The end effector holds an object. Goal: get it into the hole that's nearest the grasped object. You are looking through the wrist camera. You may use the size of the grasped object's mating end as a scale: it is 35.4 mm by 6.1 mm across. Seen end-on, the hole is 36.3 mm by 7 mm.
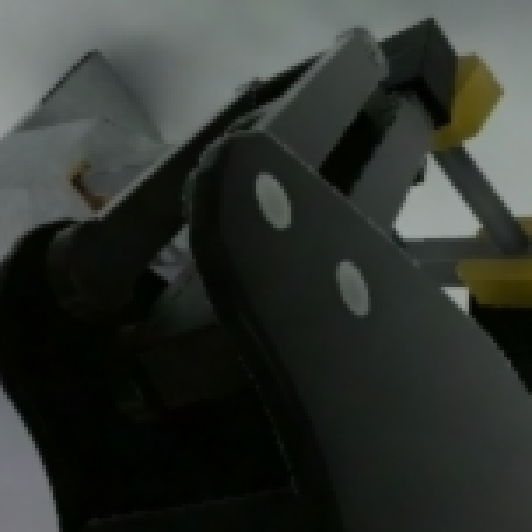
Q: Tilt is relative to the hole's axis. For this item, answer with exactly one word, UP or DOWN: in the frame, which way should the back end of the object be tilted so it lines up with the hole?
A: DOWN

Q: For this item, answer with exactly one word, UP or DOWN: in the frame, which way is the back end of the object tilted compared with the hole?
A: UP

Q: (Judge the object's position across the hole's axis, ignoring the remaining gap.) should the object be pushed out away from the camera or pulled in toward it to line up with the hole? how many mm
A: pushed out away from the camera, 2.1 mm

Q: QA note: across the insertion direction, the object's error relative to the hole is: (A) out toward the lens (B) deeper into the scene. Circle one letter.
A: A

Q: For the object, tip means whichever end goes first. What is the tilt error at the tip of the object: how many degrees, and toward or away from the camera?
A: 2° away from the camera

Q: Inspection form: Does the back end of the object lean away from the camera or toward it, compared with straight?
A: The back end leans 2° toward the camera.

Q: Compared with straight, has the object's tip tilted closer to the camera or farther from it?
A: Farther from the camera.
